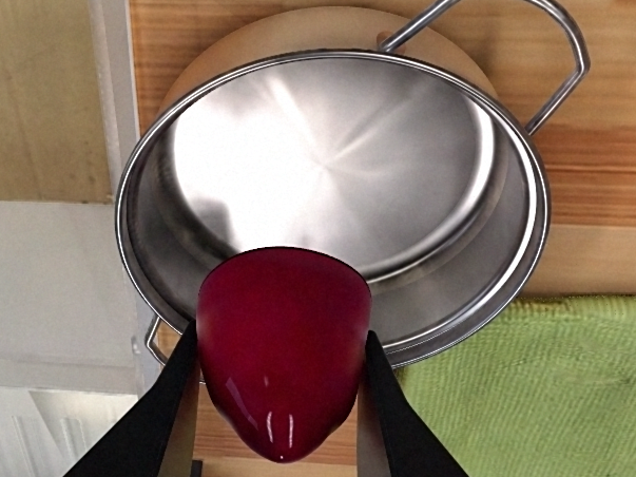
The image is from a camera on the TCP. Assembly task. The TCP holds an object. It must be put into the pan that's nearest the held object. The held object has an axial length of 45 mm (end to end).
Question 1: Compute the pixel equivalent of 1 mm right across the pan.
4.4
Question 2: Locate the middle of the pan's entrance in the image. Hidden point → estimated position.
[322, 244]
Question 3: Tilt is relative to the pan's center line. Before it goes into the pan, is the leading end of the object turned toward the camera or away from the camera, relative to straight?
toward
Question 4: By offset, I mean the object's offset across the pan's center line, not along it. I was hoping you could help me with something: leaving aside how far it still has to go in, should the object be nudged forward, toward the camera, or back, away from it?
forward
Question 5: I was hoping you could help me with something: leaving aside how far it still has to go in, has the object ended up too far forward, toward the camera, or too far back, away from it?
back
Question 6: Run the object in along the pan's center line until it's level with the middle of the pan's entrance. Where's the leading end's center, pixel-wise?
[284, 297]
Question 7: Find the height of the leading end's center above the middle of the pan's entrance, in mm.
2.3
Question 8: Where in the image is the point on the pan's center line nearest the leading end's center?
[322, 251]
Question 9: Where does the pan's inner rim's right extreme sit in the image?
[539, 246]
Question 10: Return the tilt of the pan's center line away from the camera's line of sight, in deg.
42.1
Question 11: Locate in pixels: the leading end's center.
[283, 304]
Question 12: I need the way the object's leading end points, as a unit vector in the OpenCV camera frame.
[0.13, -0.74, 0.66]
